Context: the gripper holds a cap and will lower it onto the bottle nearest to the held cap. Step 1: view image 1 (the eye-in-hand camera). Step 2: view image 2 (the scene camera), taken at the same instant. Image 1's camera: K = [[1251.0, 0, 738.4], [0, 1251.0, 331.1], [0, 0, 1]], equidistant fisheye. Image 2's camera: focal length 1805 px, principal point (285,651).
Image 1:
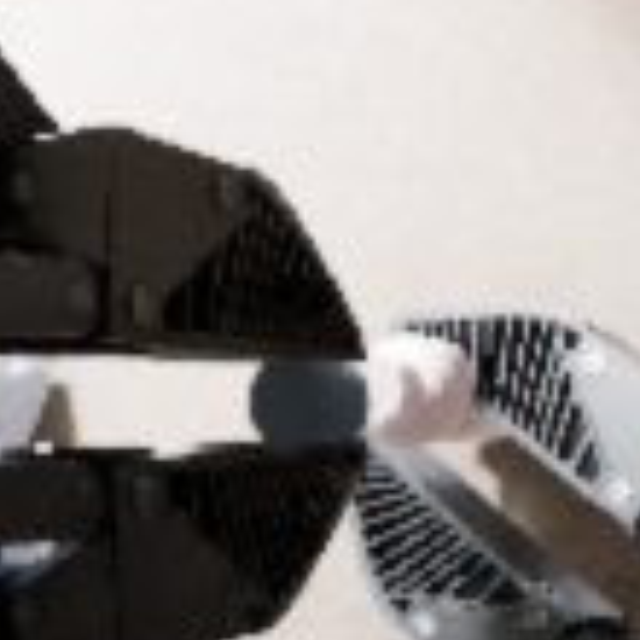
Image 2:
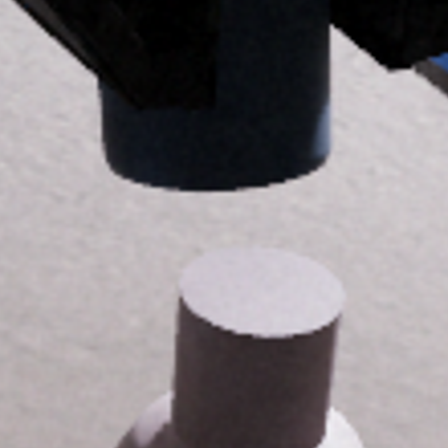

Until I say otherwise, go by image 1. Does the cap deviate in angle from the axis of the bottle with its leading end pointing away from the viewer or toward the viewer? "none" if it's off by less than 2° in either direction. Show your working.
If it were straight, the cap would be seen about 24° from end-on
It's seen about 38° from end-on
Its back end leans 38 - 24 = 14° away from the viewer, so its leading end points toward the viewer
=> Toward

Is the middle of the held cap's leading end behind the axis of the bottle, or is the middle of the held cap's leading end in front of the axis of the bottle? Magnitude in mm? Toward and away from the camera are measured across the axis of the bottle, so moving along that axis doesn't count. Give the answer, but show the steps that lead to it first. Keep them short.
Image 1: leading end at (337,402), bottle at (372,389)
Image 2: leading end at (218,164), bottle at (262,289)
Let g be the gap along the axis, d the offset away from image 1's camera, and s the offset downward in image 1
s ≈ 2.4 mm
In image 1 it looks 6.0 mm out along the axis: 0.38 g + 0.93 d - 0.01 s = 6.0
In image 2 it looks 7.9 mm out along the axis: 0.85 g + 0.45 d - 0.26 s = 7.9
Solving: g = 8.4 mm, d = 3.0 mm
=> 3.0 mm behind
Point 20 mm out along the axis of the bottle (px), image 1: (325,387)
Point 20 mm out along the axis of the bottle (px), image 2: (288,7)
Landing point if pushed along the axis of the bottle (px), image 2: (211,272)
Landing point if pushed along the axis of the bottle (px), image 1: (355,402)
